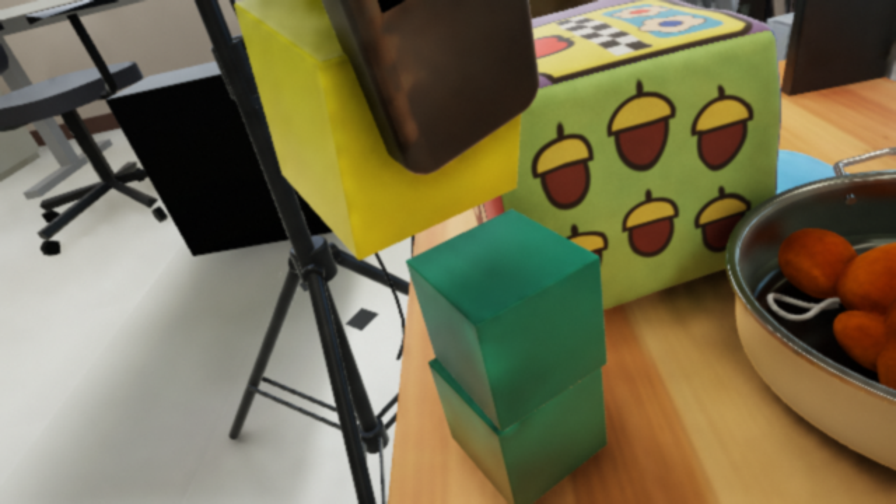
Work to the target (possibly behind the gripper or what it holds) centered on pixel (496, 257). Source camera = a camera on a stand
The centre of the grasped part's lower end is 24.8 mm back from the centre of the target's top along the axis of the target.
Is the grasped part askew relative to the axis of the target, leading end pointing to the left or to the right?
Left

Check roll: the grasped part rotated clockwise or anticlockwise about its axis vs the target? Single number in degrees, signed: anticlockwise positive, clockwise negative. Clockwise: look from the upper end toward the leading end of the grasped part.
+4

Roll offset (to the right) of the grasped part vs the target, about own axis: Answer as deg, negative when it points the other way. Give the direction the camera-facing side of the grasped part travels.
+4

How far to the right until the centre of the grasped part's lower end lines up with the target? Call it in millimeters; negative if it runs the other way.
+14.8

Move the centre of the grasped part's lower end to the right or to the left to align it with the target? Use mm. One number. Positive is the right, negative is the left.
+14.8
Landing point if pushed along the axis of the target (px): (428,294)

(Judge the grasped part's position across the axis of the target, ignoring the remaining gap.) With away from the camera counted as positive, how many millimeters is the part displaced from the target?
-6.9 mm
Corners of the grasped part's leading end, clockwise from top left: (281,173), (422,123), (518,188), (358,261)

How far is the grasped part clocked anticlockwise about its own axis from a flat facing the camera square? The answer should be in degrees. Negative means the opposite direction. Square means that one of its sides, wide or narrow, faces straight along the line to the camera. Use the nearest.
+27

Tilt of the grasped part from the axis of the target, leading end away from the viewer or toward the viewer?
Away

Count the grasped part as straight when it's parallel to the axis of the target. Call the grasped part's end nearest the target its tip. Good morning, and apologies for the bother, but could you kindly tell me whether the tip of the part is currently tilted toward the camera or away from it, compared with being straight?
Away
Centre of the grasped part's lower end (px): (395,180)
